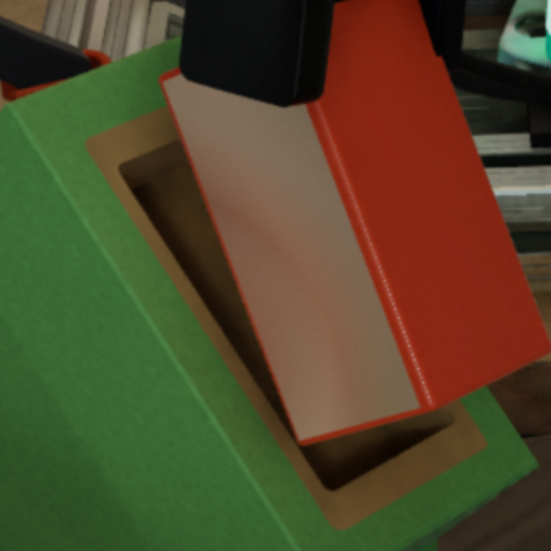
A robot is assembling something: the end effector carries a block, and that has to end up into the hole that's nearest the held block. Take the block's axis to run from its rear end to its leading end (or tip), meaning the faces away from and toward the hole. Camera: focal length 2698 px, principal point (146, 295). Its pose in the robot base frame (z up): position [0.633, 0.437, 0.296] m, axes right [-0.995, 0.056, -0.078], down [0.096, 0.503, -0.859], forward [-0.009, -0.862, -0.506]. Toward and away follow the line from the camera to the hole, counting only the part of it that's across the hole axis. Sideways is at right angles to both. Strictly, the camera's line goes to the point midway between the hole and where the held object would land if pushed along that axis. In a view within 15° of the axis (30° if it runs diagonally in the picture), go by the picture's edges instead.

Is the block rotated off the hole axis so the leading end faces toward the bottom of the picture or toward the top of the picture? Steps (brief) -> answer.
Leading end at (289, 237)
20 mm back along its center line: (378, 204)
If it were straight, that would be at (357, 174)
The difference has a component of 37.5 px toward the bottom of the picture
At about 6.77 px/mm, that's 37.5 / 6.77 = 5.5 mm
Its rear end leans asin(5.5 / 20) = 16° that way, so its leading end points toward the top of the picture
Final answer: up
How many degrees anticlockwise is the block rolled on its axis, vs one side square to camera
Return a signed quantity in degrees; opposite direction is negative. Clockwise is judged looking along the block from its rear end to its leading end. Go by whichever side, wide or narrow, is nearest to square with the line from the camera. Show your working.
Across its leading end, its midline runs from (219, 55) to (359, 418)
Square to the camera, that would run from (222, 54) to (355, 420)
So it's rolled about 1° anticlockwise
Final answer: 1
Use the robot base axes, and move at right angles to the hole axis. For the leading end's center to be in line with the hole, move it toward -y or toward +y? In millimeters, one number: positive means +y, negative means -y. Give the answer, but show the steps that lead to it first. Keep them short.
Move toward the bottom of the picture ≈ 6.4 mm, along [-0.60, 0.43, -0.67]
Move further from the camera ≈ 0.6 mm, along [-0.63, -0.78, 0.06]
y: 6.4 × 0.43 + 0.6 × -0.78 = 2.3 mm
Final answer: 2.3
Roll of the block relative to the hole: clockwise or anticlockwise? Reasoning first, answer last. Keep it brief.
Across its leading end, its midline runs from (219, 55) to (359, 418)
Matched to the hole, that would run from (214, 57) to (363, 416)
So it's rolled about 2° clockwise
Final answer: clockwise
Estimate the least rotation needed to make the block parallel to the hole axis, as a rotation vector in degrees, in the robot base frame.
[11, 12, 0]
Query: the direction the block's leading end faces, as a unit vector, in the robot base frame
[0.63, -0.57, -0.52]
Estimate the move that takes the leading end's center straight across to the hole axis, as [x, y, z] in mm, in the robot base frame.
[-4.2, 2.3, -4.3]
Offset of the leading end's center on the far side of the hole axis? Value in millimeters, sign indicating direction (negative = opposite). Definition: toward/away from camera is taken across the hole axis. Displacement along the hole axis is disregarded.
-0.6
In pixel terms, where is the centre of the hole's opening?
(288, 295)
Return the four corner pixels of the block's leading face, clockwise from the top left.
(153, 77), (282, 34), (419, 389), (296, 449)
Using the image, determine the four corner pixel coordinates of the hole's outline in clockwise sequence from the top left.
(114, 166), (250, 108), (457, 421), (328, 494)
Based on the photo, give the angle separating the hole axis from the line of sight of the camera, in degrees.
42°
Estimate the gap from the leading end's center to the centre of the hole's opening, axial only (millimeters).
9.8 mm
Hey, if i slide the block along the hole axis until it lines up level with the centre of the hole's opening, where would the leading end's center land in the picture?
(258, 266)
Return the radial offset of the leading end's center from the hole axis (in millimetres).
6.4 mm
